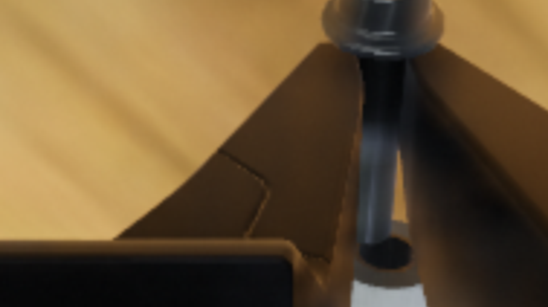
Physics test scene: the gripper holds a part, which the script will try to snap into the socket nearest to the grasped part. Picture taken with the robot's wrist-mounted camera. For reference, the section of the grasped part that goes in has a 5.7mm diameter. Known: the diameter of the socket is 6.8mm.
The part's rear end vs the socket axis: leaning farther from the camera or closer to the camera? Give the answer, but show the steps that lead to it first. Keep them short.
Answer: Leading end at (368, 229)
30 mm back along its center line: (382, 26)
If it were straight, that would be at (385, 4)
The difference has a component of 18.6 px closer to the camera
At about 3.68 px/mm, that's 18.6 / 3.68 = 5.1 mm
Its rear end leans asin(5.1 / 30) = 10° that way, so its leading end points farther from the camera
Final answer: Closer
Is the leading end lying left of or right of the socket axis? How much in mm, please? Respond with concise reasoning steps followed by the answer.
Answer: Leading end at (368, 229), socket at (386, 251)
Gap along the axis ≈ 3.1 mm
Pushed straight in, it lands at (366, 249)
Its miss has a component of 19.8 px left
Scale that way ≈ 8.13 px/mm
Offset = 19.8 / 8.13 = 2.4 mm
Final answer: Left, 2.4 mm
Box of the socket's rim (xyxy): [358, 235, 414, 269]
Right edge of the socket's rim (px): (414, 254)
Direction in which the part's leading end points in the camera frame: [0.00, 0.82, 0.58]
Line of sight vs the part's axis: 45°
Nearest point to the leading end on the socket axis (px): (388, 231)
